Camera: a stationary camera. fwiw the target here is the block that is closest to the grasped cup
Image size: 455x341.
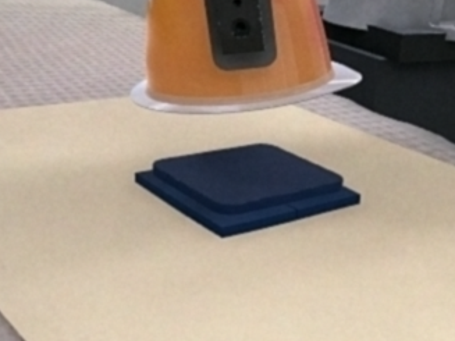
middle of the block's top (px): (248, 169)
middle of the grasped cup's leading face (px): (247, 83)
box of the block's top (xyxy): [144, 141, 352, 207]
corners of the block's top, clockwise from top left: (144, 160), (266, 141), (352, 178), (223, 207)
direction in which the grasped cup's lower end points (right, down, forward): [0.07, 0.91, 0.41]
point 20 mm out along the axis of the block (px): (249, 121)
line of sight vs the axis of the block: 71 degrees
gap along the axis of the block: 33 mm
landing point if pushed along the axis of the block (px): (245, 161)
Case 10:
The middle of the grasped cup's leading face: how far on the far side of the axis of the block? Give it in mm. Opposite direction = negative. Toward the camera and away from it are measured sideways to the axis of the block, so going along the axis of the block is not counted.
11
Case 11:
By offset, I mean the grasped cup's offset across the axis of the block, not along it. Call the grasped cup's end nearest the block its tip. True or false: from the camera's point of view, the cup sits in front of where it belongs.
False
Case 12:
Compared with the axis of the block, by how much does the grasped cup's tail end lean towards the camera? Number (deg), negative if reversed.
1
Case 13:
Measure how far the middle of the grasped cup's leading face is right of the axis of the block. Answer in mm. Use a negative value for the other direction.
-1
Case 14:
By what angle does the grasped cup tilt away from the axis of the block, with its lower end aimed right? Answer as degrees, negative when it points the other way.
8
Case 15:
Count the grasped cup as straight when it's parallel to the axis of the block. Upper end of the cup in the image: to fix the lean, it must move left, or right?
right
